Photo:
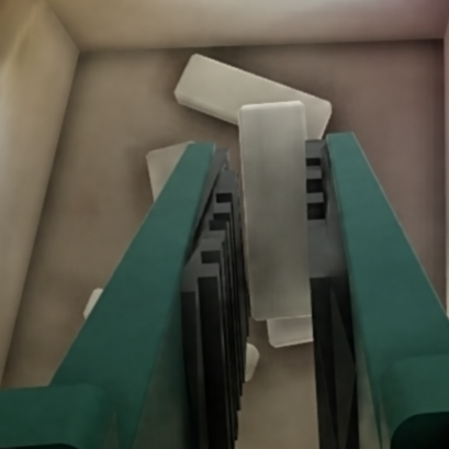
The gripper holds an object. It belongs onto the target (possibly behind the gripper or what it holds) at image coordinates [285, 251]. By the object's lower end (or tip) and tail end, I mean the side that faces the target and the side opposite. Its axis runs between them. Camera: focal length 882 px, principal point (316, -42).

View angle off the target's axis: 11 deg
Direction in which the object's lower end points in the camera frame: [-0.01, 0.12, 0.99]

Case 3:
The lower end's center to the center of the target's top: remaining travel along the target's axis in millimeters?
Hard to tell when looking along the axis: about 31 to 50 mm. A look from the side would settle it.
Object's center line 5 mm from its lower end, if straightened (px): (277, 197)
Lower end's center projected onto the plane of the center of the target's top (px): (290, 246)

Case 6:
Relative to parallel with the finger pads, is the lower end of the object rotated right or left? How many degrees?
Right, 1 deg

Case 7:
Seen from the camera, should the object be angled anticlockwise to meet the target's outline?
Yes

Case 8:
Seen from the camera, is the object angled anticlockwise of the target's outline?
No

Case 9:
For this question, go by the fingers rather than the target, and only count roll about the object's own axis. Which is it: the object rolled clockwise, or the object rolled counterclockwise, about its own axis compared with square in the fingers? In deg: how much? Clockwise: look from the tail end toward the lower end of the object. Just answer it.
Counterclockwise, 1 deg

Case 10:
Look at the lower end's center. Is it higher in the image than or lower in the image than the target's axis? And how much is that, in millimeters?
Higher, 0.9 mm

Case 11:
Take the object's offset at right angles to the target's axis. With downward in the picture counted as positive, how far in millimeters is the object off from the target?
-0.9 mm

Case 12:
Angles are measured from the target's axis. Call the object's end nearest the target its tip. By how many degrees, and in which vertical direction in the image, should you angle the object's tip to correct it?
22° down

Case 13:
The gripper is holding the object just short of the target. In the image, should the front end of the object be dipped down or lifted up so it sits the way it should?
down

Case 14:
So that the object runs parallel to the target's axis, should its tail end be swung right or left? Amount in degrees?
Left, 2 deg
